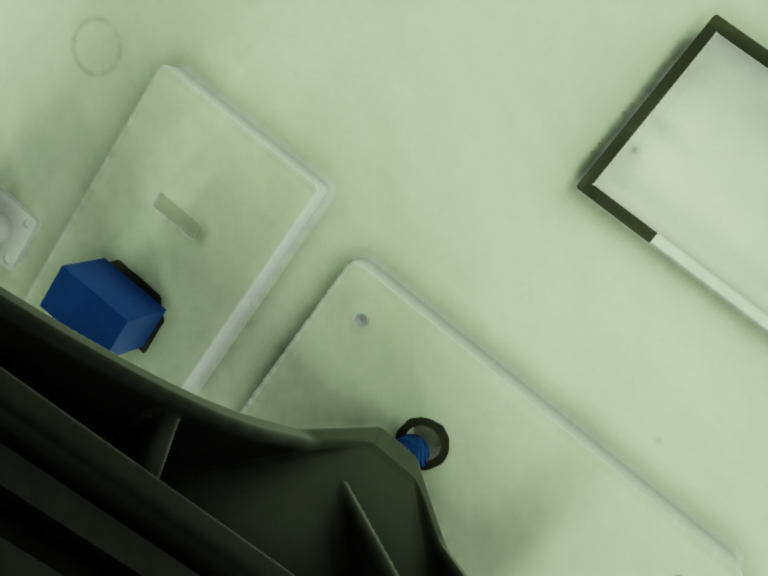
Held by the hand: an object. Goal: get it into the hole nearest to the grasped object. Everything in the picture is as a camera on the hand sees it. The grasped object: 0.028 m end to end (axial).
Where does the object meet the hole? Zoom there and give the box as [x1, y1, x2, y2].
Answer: [350, 400, 450, 500]
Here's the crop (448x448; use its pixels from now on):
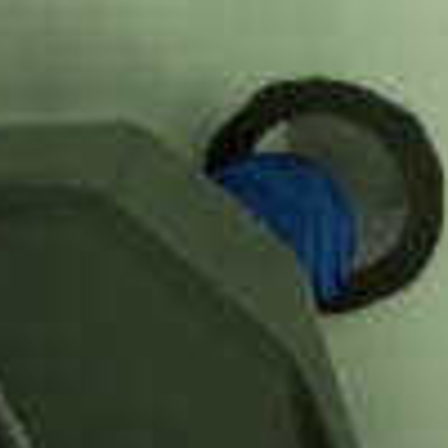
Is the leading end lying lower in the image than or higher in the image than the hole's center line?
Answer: Lower
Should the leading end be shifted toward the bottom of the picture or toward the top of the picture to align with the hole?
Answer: Up
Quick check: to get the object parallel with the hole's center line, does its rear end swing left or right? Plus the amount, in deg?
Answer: Right, 7 degrees
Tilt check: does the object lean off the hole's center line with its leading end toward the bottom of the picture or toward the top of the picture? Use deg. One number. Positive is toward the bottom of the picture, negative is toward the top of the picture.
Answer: 8
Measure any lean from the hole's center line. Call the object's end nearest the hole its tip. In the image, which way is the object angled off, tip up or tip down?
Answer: Tip down
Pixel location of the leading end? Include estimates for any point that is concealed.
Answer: [280, 230]
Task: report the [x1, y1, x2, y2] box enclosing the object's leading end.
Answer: [206, 150, 356, 309]
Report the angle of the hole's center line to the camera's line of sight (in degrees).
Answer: 24 degrees
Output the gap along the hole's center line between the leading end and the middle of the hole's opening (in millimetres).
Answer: 1.1 mm
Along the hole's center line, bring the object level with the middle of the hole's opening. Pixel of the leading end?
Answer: [285, 223]
